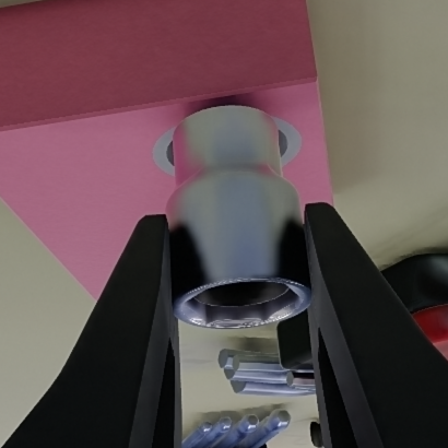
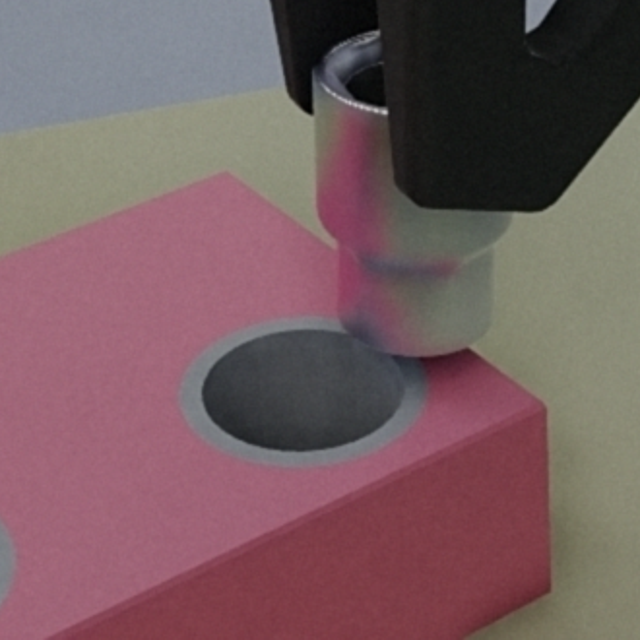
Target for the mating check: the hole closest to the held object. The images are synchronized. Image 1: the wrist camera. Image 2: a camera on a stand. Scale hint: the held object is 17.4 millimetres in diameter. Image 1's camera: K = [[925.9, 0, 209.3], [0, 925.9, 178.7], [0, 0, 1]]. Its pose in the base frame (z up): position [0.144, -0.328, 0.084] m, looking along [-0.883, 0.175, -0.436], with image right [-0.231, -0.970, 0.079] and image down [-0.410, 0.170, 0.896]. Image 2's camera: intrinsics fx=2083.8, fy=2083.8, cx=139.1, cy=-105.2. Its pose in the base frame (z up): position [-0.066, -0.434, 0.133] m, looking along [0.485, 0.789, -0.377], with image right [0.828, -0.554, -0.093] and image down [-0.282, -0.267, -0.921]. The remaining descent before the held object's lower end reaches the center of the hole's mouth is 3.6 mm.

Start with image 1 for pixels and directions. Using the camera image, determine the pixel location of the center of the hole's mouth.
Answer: (227, 150)
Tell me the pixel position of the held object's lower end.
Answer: (224, 133)
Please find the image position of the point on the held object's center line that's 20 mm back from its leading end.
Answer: (239, 269)
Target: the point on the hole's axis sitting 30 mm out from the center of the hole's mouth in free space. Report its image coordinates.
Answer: (246, 347)
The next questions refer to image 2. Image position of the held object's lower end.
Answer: (415, 312)
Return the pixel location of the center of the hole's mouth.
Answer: (302, 387)
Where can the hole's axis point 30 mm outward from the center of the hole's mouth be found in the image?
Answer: (280, 90)
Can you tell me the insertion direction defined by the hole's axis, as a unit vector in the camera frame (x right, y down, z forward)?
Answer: [0.09, 0.92, 0.38]
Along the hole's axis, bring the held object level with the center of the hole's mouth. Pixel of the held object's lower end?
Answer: (417, 346)
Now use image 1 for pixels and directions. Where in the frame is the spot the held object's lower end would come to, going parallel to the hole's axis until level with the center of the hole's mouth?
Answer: (222, 110)
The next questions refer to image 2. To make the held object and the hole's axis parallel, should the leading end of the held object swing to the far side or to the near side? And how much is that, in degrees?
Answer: far side, 1 degree
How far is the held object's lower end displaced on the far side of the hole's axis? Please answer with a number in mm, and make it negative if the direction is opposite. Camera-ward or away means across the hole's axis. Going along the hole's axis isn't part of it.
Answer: 5.5
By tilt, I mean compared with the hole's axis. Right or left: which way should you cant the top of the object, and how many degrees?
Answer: Left, 2 degrees
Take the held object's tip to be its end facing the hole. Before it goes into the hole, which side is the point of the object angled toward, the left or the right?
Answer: It's angled toward the left.
